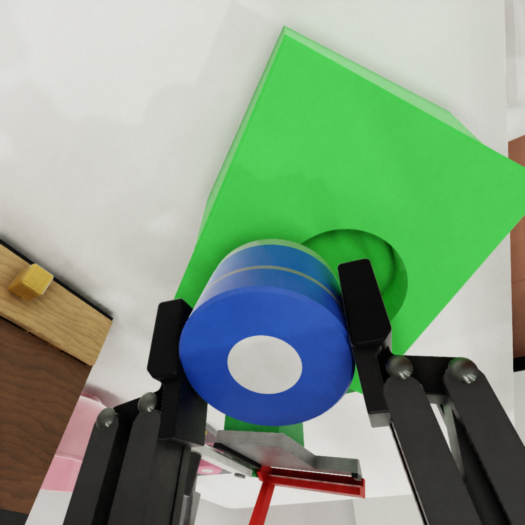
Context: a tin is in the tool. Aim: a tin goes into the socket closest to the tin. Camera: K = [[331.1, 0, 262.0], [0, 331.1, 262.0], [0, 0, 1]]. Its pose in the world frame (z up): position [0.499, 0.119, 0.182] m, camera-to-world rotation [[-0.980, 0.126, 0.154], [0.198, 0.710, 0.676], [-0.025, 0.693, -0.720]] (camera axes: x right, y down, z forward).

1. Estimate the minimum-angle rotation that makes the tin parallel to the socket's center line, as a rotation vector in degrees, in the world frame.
[1, -1, 0]
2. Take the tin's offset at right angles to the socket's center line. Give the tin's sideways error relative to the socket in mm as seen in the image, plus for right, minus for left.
-21 mm
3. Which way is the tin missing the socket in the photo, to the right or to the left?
It's missing it to the left.
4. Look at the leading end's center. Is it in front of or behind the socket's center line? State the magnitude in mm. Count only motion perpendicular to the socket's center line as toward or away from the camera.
9 mm in front
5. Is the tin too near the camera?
Yes
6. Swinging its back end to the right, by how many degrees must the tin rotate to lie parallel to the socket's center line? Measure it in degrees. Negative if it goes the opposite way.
+1.2
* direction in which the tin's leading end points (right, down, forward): [0.11, -0.42, 0.90]
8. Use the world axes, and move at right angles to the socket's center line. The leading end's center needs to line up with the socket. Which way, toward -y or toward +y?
+y
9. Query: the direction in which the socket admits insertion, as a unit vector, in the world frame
[0.00, 0.34, -0.94]
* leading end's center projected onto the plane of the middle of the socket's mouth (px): x=277, y=270
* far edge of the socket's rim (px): x=343, y=341
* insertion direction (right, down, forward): [0.09, -0.41, 0.91]
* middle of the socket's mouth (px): x=341, y=289
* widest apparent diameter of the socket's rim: 130 px
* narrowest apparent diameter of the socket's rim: 111 px
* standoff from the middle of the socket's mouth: 20 mm
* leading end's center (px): x=274, y=299
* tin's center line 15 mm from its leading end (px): x=269, y=331
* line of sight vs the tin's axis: 31.7°
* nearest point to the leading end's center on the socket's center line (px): x=349, y=322
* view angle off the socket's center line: 29.6°
